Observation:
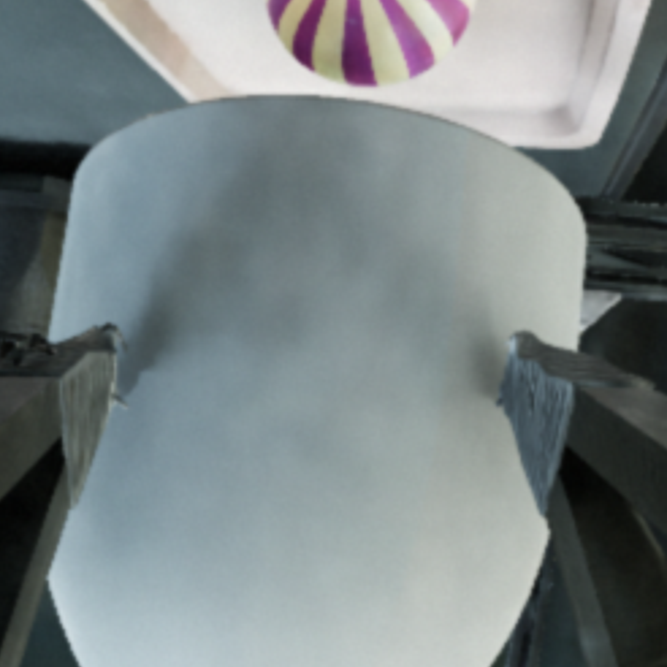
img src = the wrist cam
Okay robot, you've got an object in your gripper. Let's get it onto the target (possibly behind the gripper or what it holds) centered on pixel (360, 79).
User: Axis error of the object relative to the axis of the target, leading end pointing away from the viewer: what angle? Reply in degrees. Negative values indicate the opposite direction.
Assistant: 15

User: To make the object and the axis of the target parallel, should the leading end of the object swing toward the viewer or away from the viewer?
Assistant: toward

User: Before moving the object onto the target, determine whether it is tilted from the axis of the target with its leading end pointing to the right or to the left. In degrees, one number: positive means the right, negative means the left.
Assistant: 0

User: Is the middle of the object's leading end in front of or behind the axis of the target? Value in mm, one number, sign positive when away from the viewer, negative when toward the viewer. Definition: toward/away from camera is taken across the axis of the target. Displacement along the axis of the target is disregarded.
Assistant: 0.1

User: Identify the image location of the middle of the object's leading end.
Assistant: (327, 236)

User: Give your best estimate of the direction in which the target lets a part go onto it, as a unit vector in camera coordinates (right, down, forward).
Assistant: [0.13, -0.97, 0.18]

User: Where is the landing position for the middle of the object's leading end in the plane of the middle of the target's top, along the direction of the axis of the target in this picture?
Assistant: (345, 77)
